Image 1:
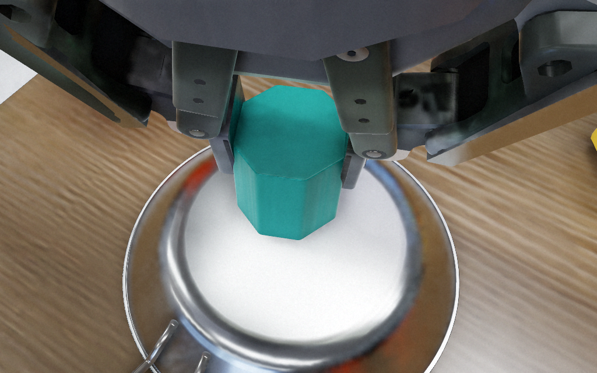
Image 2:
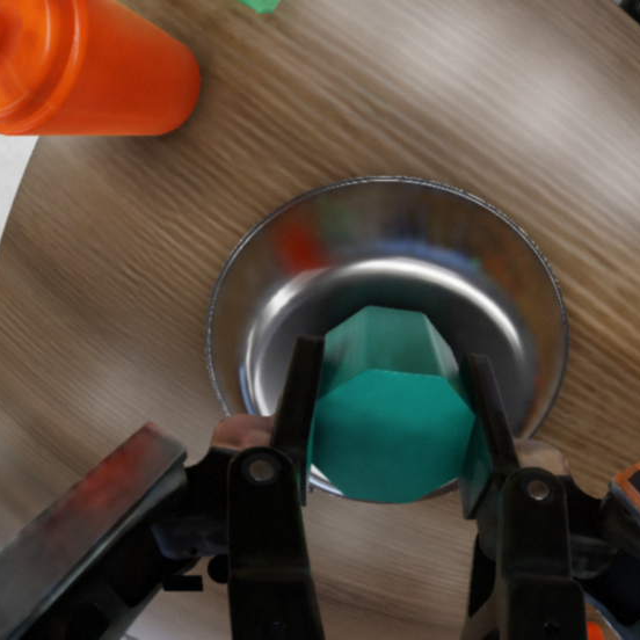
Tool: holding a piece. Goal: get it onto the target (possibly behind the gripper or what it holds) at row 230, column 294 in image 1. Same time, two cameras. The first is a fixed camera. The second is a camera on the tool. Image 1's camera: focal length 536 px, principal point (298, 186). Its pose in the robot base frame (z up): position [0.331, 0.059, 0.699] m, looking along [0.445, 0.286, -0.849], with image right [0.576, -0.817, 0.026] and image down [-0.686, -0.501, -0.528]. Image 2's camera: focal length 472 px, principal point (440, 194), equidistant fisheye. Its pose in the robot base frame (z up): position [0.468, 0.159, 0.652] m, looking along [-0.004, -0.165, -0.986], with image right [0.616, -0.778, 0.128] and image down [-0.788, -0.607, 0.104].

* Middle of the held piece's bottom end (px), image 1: (289, 195)
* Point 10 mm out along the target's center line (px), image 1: (294, 217)
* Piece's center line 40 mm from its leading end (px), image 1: (292, 130)
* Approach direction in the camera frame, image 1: [-0.03, 0.53, 0.85]
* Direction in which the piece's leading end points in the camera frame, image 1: [-0.04, 0.53, 0.85]
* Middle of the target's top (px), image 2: (391, 398)
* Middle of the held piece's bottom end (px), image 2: (385, 365)
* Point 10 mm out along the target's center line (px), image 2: (392, 415)
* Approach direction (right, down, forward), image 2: [-0.13, -0.10, 0.99]
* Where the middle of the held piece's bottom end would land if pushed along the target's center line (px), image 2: (385, 361)
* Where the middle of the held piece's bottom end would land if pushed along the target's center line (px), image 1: (289, 199)
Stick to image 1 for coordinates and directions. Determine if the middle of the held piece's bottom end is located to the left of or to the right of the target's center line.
Left
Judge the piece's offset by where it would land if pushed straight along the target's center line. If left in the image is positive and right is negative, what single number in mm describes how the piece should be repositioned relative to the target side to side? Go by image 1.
-2.3 mm
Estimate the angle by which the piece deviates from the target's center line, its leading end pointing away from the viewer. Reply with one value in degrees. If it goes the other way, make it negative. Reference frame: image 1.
0
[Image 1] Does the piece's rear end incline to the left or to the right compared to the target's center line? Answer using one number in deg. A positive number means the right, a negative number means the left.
+1
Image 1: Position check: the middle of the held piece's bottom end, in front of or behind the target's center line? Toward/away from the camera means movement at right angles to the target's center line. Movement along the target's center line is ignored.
Behind
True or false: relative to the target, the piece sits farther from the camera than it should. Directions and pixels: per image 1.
True
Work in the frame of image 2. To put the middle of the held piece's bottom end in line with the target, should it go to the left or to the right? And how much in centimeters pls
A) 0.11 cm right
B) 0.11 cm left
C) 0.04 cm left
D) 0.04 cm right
A
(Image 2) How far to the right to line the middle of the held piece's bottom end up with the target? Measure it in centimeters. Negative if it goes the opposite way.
+0.11
